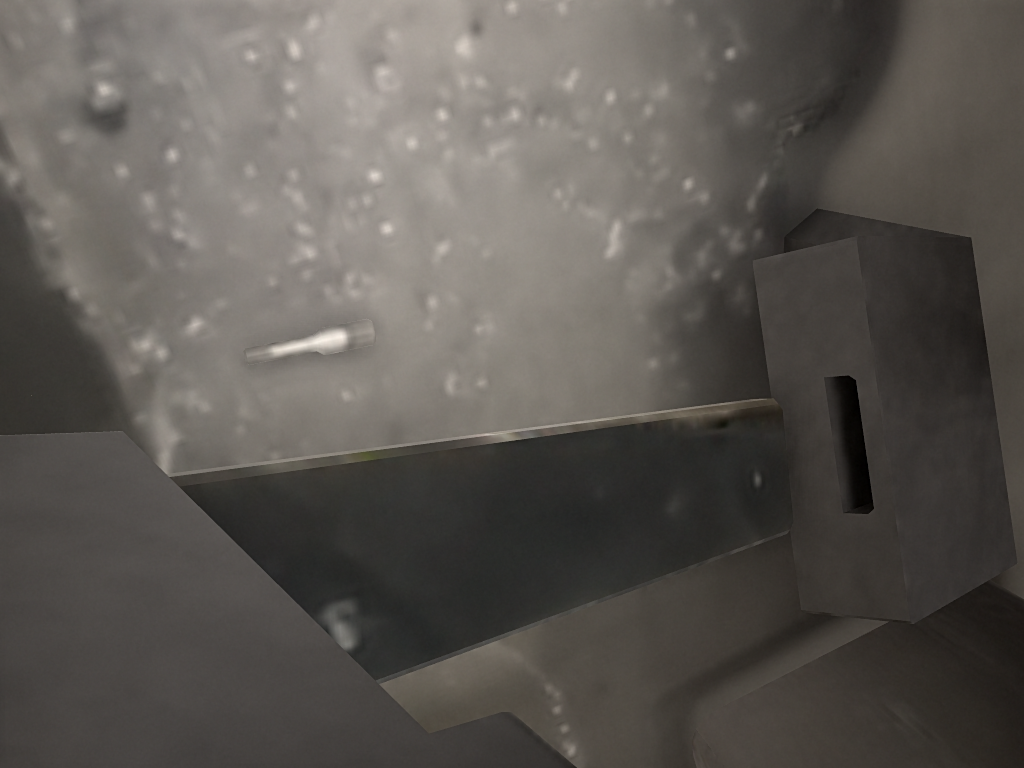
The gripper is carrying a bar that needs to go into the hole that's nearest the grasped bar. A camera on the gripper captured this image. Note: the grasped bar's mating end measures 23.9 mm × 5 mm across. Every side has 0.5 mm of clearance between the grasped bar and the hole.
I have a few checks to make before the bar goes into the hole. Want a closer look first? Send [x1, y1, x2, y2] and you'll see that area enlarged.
[360, 198, 930, 768]
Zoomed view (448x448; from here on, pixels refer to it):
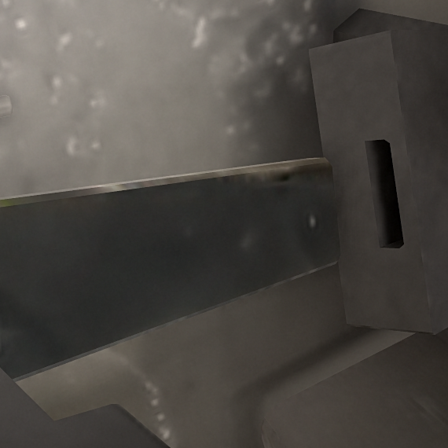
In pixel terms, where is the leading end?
(329, 208)
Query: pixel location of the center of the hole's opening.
(384, 193)
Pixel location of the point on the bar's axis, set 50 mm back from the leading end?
(166, 250)
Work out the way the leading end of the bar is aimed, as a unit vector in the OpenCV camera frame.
[0.75, -0.09, 0.65]
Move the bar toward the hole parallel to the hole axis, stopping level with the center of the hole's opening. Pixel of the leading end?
(366, 198)
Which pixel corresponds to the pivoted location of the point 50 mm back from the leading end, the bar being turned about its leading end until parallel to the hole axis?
(166, 252)
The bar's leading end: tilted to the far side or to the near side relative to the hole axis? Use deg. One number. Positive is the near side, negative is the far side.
0
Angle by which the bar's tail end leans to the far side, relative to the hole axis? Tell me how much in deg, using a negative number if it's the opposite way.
0
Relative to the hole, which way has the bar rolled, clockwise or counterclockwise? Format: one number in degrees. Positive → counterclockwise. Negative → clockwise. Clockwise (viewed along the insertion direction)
-2
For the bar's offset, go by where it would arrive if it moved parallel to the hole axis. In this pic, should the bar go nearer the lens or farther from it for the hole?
Nearer
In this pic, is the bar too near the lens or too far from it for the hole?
Too far
